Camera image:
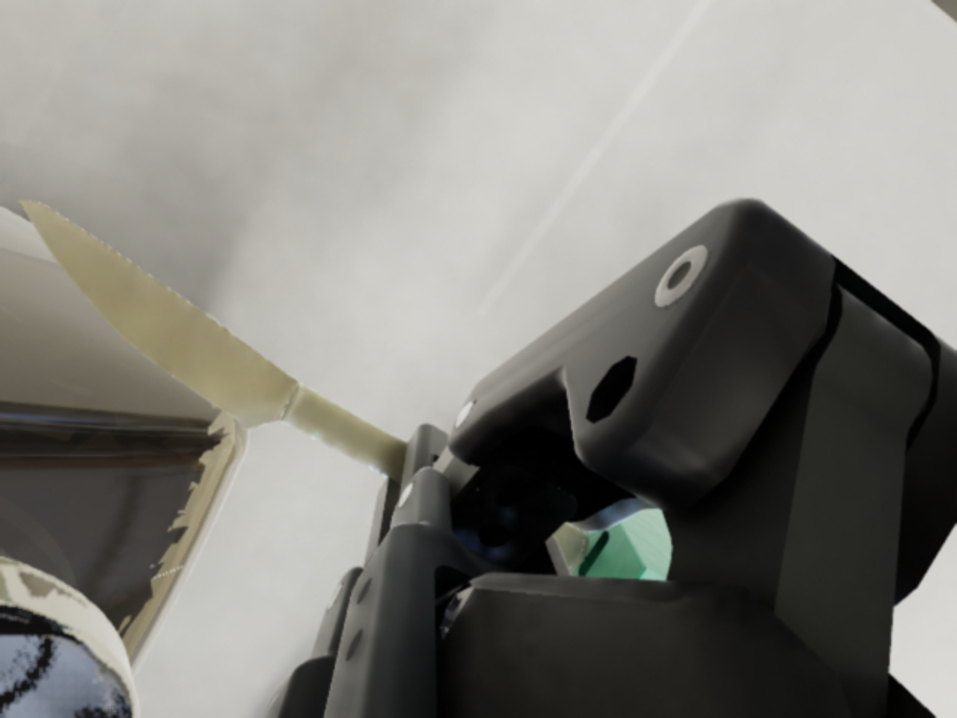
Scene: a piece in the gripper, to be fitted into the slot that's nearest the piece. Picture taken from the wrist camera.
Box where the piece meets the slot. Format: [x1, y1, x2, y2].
[510, 480, 660, 630]
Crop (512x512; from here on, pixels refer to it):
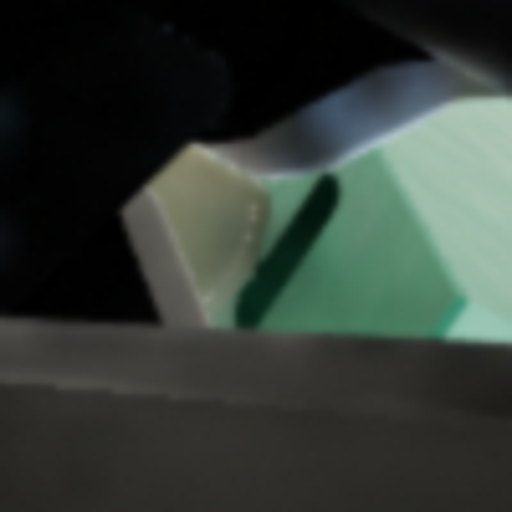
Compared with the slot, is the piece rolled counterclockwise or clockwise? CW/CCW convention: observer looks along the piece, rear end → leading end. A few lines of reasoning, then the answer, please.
Across its leading end, its midline runs from (217, 324) to (284, 206)
Matched to the slot, that would run from (213, 318) to (289, 212)
So it's rolled about 12° counterclockwise
Answer: Counterclockwise
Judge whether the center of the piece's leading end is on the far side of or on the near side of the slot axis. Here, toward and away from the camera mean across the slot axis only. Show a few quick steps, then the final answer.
Leading end at (250, 265), slot at (286, 254)
Gap along the axis ≈ 1.3 mm
Pushed straight in, it lands at (265, 273)
Its miss has a component of 10.6 px to the far side
Scale that way ≈ 5.63 px/mm
Offset = 10.6 / 5.63 = 1.9 mm
Answer: Far side
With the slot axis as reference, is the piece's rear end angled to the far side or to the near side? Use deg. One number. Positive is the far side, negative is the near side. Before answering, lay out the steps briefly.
If it were straight, the piece would be seen about 67° from end-on
It's seen about 61° from end-on
Its rear end leans 67 - 61 = 6° to the near side, so its leading end points to the far side
Answer: -6
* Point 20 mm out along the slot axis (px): (57, 124)
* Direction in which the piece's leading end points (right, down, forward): [0.83, 0.52, 0.20]
